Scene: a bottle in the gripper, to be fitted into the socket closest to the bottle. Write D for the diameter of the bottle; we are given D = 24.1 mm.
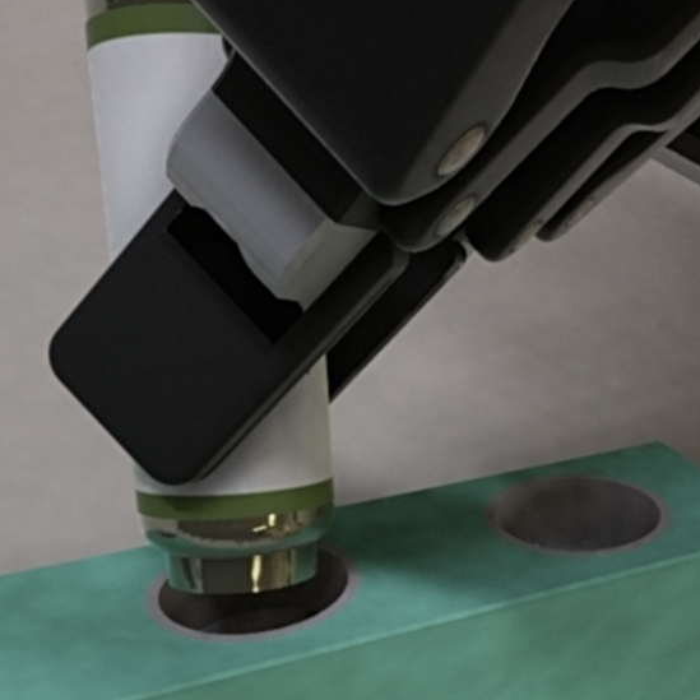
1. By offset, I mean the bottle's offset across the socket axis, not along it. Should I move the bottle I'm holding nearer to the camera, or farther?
I should move it farther.
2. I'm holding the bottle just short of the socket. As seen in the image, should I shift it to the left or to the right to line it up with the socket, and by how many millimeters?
To the right, 1.1 mm
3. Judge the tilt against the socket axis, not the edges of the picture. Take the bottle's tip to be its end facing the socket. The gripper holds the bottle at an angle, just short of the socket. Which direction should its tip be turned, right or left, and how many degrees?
Right, 3 degrees
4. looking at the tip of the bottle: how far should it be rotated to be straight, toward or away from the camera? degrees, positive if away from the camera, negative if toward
+15°
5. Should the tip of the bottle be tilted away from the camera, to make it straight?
Yes
